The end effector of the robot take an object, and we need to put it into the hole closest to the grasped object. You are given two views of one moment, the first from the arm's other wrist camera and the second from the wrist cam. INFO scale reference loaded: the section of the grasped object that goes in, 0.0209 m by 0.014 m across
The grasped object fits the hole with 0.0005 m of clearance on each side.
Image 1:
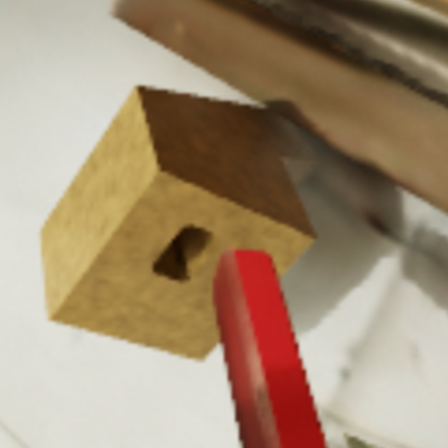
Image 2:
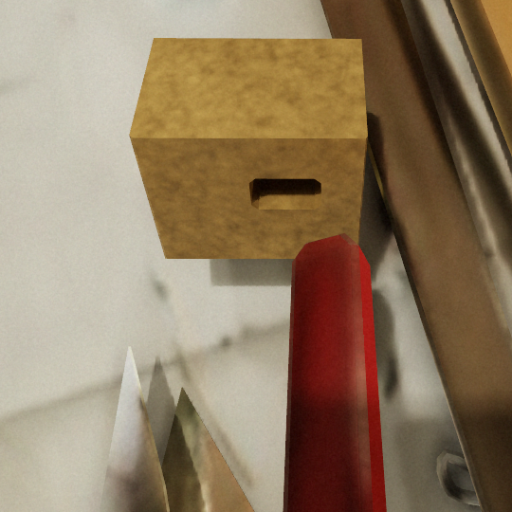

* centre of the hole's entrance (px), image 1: [186, 254]
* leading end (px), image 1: [239, 265]
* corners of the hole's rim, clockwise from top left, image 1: [186, 222], [225, 238], [187, 284], [147, 270]
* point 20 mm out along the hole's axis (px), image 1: [199, 300]
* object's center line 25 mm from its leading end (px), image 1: [253, 326]
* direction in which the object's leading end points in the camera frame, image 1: [-0.17, -0.69, 0.70]
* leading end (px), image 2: [331, 248]
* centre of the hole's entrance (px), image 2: [285, 194]
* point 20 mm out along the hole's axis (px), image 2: [283, 247]
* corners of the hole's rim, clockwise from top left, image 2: [248, 178], [321, 178], [321, 209], [251, 209]
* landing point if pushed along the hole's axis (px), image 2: [330, 206]
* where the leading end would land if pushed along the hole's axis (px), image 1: [226, 229]

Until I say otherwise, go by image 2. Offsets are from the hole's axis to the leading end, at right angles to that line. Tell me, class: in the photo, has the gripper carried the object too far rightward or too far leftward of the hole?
It has carried it too far rightward.

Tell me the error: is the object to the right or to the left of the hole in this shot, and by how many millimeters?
To the right, 14.0 millimeters

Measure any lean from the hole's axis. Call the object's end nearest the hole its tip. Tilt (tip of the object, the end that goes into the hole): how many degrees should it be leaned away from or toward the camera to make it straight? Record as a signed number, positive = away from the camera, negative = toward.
-5.3°

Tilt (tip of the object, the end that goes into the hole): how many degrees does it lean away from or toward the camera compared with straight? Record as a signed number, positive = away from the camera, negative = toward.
5.3°

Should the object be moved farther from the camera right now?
No

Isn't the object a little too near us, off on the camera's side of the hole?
No

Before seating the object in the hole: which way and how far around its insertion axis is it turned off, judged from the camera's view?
counterclockwise 21.8°

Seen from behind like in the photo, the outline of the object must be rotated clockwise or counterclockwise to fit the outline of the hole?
clockwise
